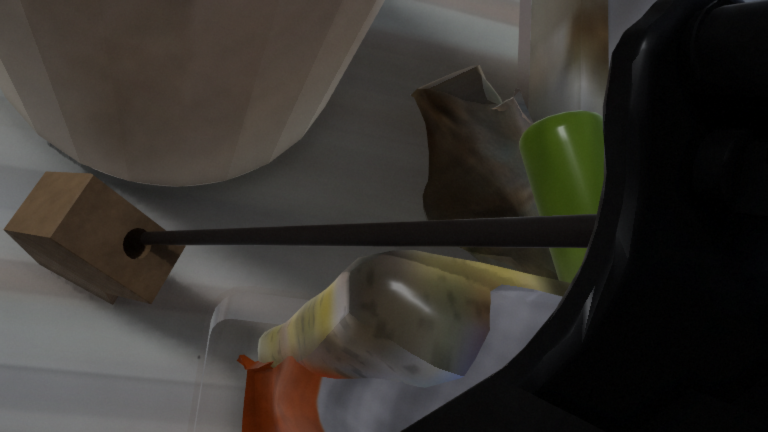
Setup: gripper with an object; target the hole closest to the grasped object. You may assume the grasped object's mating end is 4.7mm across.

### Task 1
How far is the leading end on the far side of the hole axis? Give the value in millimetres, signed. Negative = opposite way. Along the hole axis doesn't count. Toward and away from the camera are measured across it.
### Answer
2

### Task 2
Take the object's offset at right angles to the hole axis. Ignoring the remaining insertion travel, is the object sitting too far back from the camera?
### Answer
Yes.

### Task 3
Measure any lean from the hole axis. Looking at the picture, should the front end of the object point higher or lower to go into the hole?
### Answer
higher

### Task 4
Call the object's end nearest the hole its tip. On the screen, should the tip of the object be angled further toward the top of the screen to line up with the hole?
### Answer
Yes

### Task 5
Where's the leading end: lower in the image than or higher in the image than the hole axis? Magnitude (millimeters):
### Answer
2 mm higher

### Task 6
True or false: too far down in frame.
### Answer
False

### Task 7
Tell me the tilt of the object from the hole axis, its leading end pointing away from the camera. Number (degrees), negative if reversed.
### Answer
0

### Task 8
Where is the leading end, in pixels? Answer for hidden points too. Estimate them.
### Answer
[145, 238]

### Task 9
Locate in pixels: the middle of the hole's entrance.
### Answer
[137, 243]

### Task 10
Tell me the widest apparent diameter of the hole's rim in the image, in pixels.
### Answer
32

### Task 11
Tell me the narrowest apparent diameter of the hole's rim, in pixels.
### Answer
28

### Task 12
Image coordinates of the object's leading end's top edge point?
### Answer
[146, 231]

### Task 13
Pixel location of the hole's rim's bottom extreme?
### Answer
[134, 259]

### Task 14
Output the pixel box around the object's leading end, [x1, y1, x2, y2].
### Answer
[139, 231, 151, 245]

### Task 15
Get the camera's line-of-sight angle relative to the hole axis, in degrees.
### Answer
32

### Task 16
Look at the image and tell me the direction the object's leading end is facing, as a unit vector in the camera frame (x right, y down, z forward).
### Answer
[-0.80, 0.03, 0.60]

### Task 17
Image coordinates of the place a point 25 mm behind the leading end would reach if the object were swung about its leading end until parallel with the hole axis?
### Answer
[192, 245]

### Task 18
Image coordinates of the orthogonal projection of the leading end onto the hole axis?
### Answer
[139, 244]

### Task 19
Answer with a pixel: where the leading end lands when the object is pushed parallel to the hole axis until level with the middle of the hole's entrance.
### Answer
[144, 238]
